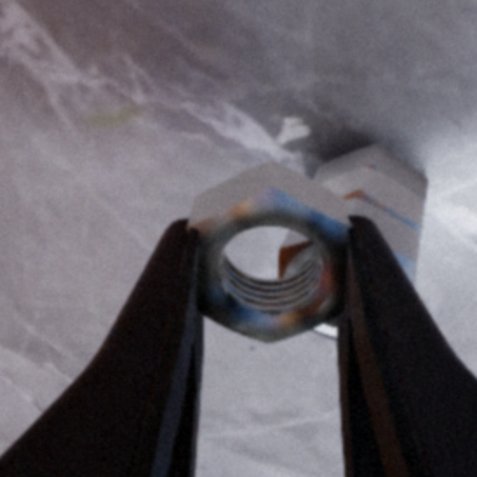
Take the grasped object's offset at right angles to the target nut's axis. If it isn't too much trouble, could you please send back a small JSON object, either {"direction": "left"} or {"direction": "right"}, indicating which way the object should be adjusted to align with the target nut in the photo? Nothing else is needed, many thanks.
{"direction": "right"}

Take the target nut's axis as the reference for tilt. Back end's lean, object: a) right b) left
a

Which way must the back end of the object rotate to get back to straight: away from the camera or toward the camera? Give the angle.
Away from the camera, 9°

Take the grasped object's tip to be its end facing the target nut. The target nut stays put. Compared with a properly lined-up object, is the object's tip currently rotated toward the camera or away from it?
The tip is rotated 9° away from the camera.

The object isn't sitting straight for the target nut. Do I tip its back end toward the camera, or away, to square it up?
Away

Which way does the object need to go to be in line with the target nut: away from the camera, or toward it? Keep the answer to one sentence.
It needs to go away from the camera.

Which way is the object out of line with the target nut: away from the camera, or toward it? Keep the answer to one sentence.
It is out of line toward the camera.
